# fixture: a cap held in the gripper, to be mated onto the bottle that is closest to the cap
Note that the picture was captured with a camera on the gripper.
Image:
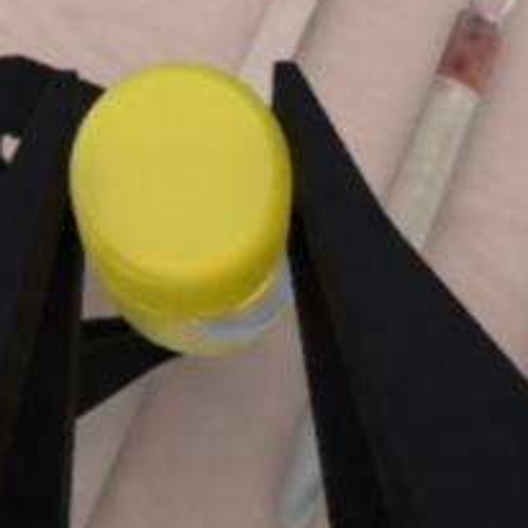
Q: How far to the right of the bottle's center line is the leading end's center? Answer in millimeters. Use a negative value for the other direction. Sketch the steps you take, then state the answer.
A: Leading end at [182, 203], bottle at [225, 252]
Gap along the axis ≈ 27.4 mm
Pushed straight on, it lands at [180, 199]
Its miss has a component of 43.1 px to the left
Scale that way ≈ 5.64 px/mm
Offset = 43.1 / 5.64 = 7.6 mm
=> -7.6
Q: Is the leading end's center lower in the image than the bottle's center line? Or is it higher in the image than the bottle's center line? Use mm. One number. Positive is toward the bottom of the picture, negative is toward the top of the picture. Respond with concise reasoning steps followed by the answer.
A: Leading end at [182, 203], bottle at [225, 252]
Gap along the axis ≈ 27.4 mm
Pushed straight on, it lands at [180, 199]
Its miss has a component of 52.5 px toward the top of the picture
Scale that way ≈ 6.22 px/mm
Offset = 52.5 / 6.22 = 8.4 mm
=> -8.4
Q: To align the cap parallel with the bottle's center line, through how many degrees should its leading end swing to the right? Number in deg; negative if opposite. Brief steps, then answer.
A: Leading end at [182, 203]
10 mm back along its center line: [180, 181]
If it were straight, that would be at [183, 205]
The difference has a component of 2.6 px to the left
At about 7.22 px/mm, that's 2.6 / 7.22 = 0.4 mm
Its tail end leans asin(0.4 / 10) = 2° that way, so its leading end points to the right
=> -2
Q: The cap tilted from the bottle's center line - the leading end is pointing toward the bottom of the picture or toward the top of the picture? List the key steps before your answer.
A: Leading end at [182, 203]
10 mm back along its center line: [180, 181]
If it were straight, that would be at [183, 205]
The difference has a component of 24.2 px toward the top of the picture
At about 7.84 px/mm, that's 24.2 / 7.84 = 3.1 mm
Its tail end leans asin(3.1 / 10) = 18° that way, so its leading end points toward the bottom of the picture
=> down
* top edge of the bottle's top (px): [222, 174]
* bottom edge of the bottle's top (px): [228, 336]
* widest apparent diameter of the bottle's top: 160 px
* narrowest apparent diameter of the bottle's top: 142 px
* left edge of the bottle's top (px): [152, 252]
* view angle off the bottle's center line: 5°
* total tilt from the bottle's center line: 18°
